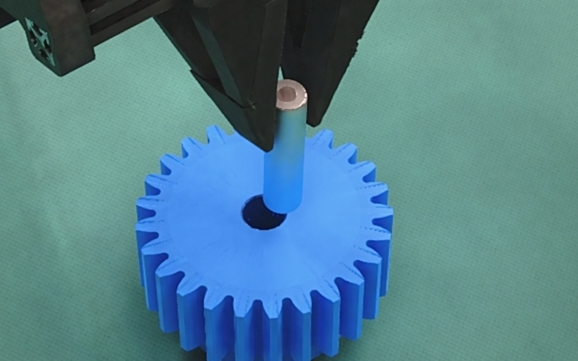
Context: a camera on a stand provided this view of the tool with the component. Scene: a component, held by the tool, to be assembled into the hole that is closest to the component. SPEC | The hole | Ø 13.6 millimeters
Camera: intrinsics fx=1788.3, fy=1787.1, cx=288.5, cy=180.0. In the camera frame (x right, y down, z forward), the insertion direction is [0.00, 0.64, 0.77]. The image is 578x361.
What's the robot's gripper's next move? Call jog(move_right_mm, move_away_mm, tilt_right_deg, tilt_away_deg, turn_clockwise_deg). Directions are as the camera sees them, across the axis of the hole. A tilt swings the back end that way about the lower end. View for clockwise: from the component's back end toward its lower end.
jog(-5.7, 3.5, -1, 3, 0)
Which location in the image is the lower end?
[282, 198]
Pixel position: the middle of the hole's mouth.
[264, 212]
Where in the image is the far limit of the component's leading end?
[282, 183]
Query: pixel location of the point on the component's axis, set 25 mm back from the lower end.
[284, 148]
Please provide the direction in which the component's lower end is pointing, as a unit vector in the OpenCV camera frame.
[-0.03, 0.60, 0.80]
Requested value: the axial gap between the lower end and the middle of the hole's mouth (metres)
0.0109
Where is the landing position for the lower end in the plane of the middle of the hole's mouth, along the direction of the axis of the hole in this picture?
[282, 220]
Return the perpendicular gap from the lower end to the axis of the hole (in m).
0.0067
